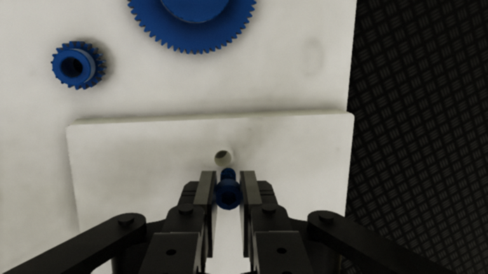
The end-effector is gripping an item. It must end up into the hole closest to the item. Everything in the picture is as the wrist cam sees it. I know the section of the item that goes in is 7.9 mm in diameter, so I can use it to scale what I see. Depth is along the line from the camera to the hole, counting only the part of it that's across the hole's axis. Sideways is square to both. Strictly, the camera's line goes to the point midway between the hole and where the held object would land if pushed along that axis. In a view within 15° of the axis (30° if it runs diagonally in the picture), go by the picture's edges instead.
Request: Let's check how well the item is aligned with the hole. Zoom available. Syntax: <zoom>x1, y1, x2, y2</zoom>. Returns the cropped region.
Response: <zoom>180, 120, 280, 220</zoom>
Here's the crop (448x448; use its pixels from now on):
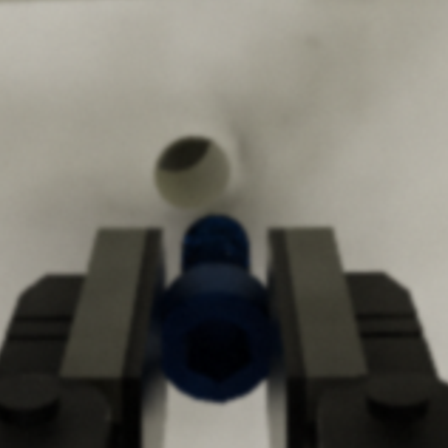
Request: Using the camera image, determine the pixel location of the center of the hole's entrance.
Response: [192, 173]
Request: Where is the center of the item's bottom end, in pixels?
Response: [215, 243]
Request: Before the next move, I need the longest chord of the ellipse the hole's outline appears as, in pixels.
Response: 76
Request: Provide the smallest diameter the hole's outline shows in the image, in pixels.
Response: 70
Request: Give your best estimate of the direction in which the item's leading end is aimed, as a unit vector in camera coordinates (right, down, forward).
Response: [-0.05, -0.27, 0.96]
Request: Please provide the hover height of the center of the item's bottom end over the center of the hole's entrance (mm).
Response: 3.7
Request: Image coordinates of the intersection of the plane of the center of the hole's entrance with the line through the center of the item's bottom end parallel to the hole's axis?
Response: [210, 232]
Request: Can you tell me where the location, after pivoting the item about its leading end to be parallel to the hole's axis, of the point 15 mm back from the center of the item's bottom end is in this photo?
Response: [239, 295]
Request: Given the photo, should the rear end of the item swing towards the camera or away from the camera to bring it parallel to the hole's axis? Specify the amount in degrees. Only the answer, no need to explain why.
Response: 4 degrees away
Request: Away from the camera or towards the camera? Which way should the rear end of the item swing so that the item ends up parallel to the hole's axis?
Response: away
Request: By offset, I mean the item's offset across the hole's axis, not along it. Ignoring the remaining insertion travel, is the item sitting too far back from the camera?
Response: Yes.
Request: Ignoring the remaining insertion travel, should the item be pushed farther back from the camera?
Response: No.
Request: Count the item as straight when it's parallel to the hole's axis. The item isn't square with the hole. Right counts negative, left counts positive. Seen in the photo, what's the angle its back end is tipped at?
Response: 9°
